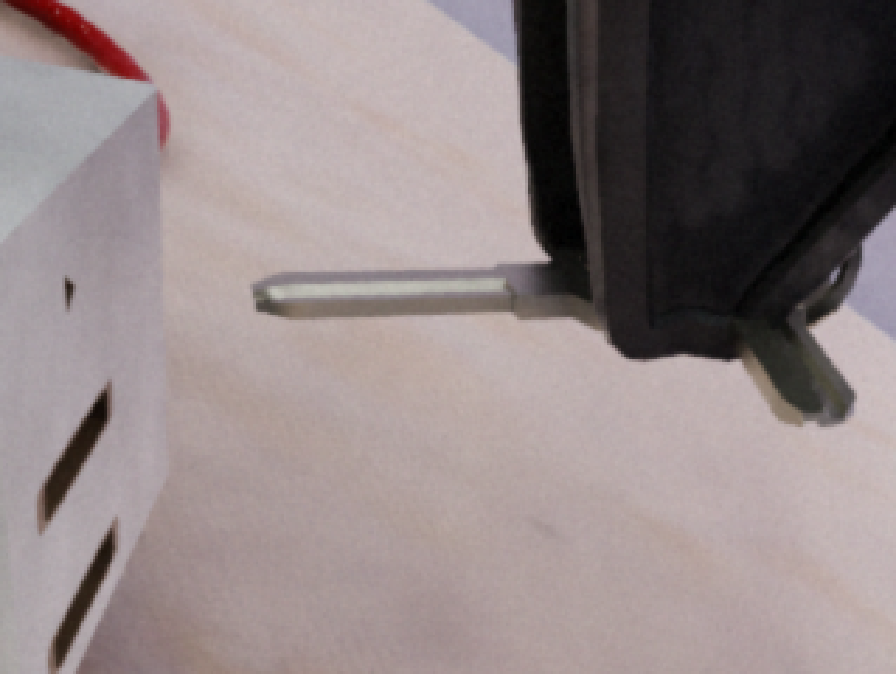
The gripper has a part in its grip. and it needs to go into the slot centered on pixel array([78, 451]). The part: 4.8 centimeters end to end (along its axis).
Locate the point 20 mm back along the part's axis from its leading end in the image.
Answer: [528, 290]
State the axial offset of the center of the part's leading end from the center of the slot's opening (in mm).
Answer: 10
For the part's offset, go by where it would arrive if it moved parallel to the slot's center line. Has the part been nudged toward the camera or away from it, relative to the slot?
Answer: Away from it
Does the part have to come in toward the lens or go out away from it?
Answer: in
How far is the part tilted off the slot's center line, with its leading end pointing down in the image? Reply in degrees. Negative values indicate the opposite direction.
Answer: 11
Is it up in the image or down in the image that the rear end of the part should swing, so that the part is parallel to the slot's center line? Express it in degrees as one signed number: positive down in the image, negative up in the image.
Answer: 11
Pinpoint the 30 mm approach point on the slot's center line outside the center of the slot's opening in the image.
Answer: [519, 498]
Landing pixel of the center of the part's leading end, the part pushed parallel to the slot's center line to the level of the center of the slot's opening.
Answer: [96, 276]
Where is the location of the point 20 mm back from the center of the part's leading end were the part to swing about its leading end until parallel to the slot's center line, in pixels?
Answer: [533, 339]
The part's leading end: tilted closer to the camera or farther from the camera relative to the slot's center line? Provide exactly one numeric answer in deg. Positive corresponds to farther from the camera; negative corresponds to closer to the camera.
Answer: -8
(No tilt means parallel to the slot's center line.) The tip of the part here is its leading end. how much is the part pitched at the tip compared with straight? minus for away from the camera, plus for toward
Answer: +8°
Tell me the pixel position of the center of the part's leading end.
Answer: [253, 299]
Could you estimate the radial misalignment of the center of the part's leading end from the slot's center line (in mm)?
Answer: 13
